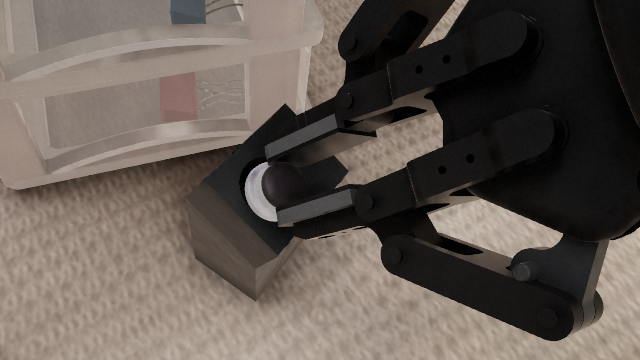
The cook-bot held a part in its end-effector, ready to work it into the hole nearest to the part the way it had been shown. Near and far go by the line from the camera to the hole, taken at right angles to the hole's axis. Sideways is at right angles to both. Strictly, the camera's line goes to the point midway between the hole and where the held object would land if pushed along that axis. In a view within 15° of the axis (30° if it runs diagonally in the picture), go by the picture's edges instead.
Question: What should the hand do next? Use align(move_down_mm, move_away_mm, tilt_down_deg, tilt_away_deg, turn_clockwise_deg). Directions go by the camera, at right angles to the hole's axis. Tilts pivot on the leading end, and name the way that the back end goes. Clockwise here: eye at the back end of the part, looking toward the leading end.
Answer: align(-2.1, 3.9, -4, 1, 0)
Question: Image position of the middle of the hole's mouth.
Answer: [269, 187]
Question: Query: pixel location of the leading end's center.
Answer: [270, 192]
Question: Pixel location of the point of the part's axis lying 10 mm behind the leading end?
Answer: [283, 186]
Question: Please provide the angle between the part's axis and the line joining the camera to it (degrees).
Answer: 32.0
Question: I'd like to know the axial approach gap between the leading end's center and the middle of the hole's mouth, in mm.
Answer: 4.3
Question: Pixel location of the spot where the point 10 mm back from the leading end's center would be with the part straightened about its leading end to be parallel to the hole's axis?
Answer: [282, 184]
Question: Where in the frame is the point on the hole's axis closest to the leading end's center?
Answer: [274, 183]
